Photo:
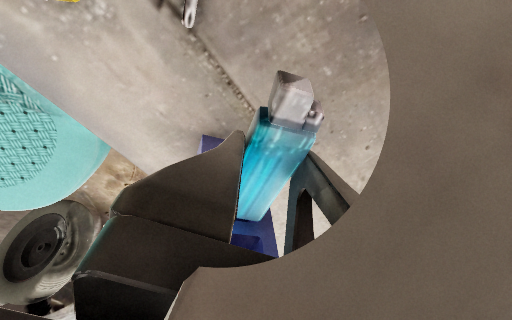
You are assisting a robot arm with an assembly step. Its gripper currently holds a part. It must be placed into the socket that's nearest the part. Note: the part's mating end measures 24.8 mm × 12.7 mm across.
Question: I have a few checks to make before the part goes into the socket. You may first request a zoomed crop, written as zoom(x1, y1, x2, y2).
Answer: zoom(180, 30, 380, 230)
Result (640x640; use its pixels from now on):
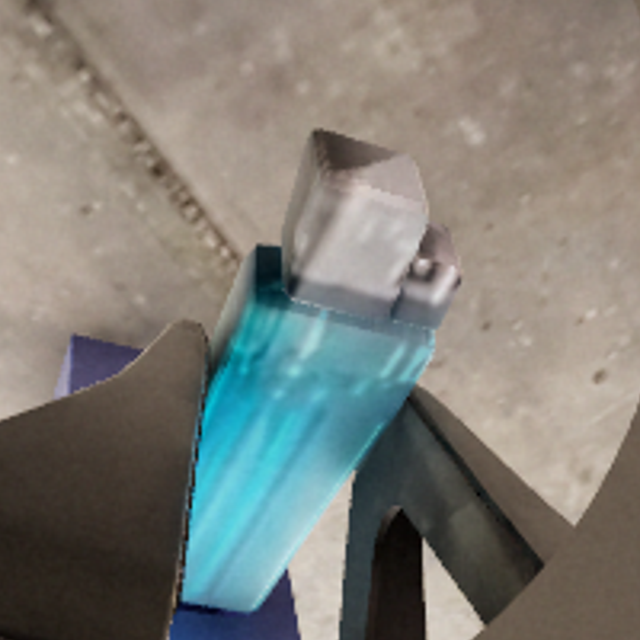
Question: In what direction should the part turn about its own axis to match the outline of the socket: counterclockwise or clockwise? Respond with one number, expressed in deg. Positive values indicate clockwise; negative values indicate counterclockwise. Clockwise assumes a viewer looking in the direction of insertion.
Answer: -2
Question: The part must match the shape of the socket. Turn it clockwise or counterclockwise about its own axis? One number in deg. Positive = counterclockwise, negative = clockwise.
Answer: +2
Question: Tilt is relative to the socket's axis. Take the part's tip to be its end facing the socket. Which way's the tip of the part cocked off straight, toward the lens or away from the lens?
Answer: Away
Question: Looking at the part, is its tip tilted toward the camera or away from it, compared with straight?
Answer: away
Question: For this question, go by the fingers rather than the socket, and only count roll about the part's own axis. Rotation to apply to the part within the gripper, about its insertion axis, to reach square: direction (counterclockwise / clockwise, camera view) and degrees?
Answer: clockwise, 9°
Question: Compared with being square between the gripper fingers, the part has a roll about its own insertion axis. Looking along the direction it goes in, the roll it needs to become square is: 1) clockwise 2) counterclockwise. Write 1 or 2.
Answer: 1
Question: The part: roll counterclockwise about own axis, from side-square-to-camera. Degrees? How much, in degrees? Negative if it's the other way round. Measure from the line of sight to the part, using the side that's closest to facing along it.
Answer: +21
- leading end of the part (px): (189, 580)
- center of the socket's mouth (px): (180, 578)
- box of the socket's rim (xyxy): [104, 540, 251, 618]
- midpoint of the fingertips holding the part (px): (287, 388)
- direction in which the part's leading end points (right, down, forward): [-0.30, 0.65, 0.70]
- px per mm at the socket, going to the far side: 4.4
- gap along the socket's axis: 1.1 mm
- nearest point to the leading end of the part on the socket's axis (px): (182, 574)
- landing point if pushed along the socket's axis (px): (187, 584)
